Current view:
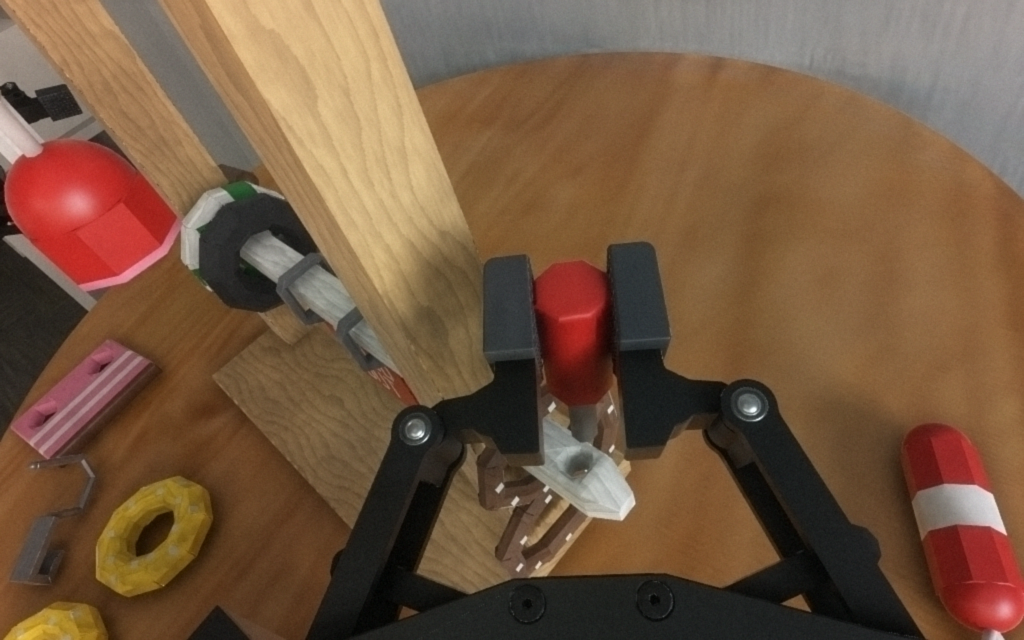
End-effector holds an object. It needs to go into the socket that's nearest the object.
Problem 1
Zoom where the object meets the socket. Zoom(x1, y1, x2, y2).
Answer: zoom(470, 350, 680, 560)
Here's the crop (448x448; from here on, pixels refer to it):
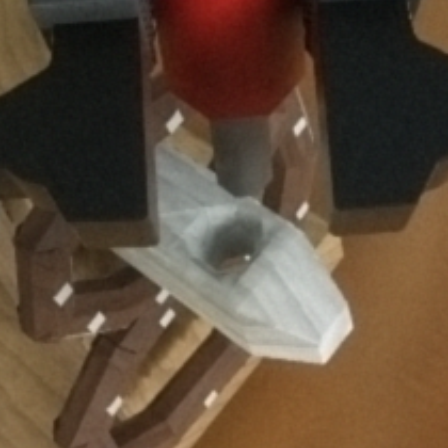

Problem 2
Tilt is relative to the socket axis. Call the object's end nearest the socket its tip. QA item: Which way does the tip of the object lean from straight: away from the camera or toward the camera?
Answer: The tip leans 5.9° away from the camera.

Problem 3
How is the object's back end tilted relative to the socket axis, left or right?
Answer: Right

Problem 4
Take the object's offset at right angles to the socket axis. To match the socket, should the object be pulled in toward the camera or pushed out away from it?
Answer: Pushed out

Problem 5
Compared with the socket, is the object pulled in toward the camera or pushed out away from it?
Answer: Pulled in

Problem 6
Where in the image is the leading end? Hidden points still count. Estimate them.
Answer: [245, 187]

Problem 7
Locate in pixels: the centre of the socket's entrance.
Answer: [224, 238]

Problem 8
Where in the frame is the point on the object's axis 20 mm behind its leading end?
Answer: [236, 97]

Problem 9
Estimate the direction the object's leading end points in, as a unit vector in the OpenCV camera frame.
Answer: [0.14, 0.60, 0.79]

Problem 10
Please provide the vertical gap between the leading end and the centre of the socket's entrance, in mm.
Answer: 17.2

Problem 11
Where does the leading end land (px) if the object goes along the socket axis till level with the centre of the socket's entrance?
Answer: [267, 259]
